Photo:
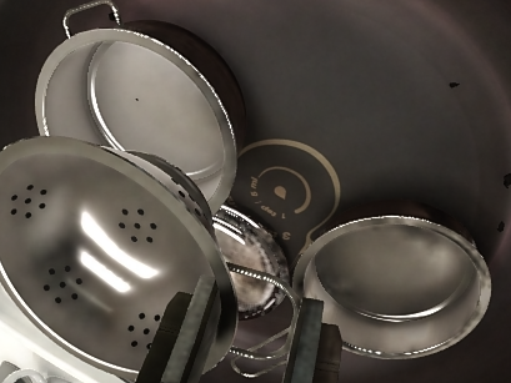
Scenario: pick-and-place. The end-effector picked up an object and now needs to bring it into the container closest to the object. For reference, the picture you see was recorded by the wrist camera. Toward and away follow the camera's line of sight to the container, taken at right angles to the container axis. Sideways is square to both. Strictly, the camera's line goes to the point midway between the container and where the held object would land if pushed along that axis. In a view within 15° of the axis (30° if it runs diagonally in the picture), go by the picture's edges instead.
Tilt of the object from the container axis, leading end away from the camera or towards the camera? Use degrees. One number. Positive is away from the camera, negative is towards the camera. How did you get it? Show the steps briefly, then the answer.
If it were straight, the object would be seen about 48° from end-on
It's seen about 43° from end-on
Its tail end leans 48 - 43 = 5° towards the camera, so its leading end points away from the camera
=> +5
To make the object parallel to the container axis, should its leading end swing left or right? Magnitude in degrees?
left, 3 deg
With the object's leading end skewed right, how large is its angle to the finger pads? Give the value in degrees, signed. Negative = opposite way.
+6
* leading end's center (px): x=145, y=216
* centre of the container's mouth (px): x=125, y=139
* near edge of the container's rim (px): x=182, y=70
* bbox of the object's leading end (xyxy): [84, 149, 214, 274]
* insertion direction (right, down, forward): [0.40, -0.44, 0.81]
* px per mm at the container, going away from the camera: 1.7
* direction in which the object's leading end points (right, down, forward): [0.40, -0.35, 0.85]
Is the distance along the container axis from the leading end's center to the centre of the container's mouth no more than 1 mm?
no
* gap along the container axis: 28.6 mm
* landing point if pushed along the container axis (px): x=176, y=177
